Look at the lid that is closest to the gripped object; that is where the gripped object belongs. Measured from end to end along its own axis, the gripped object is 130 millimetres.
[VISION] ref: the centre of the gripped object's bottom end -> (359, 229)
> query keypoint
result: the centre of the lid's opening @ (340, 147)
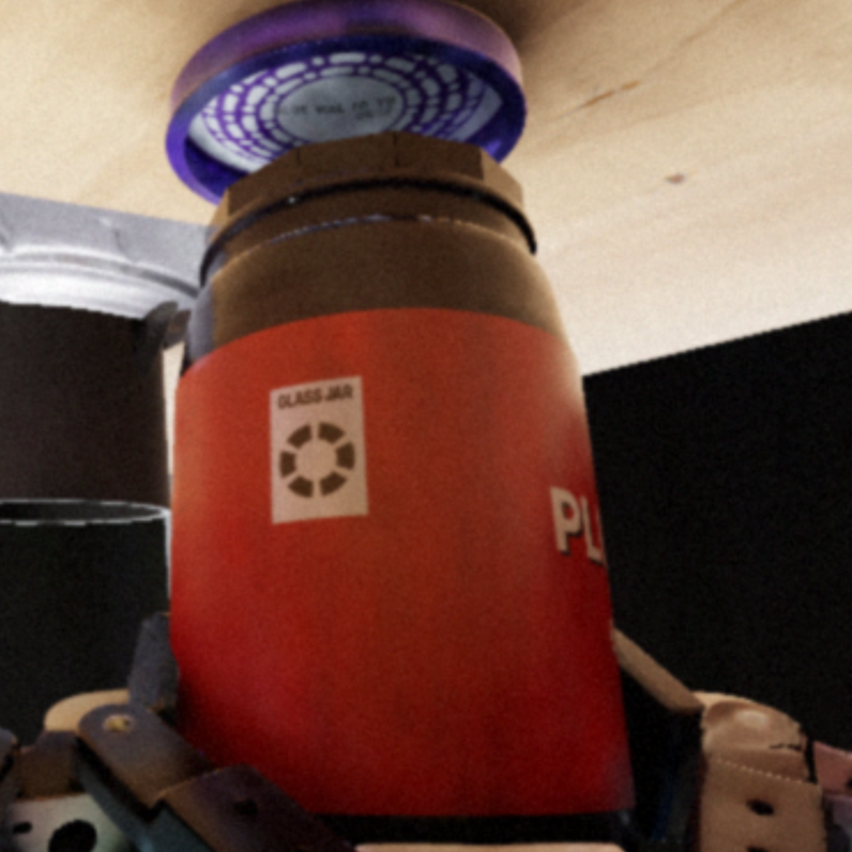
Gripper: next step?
Swing the gripped object's rear end 9° away from the viewer, pivoting on its leading end. Move the gripped object 3.1 mm to the left and 5.2 mm toward the viewer. Then slide it straight in.

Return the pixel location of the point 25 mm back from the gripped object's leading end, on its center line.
(365, 348)

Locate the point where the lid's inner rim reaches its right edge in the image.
(505, 130)

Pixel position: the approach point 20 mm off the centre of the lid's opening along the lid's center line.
(343, 248)

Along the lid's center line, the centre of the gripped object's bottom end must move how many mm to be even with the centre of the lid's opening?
14.4 mm

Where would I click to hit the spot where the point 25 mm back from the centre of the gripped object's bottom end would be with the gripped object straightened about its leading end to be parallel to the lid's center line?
(363, 355)

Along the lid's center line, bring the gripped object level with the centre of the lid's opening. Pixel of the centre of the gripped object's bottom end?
(356, 159)
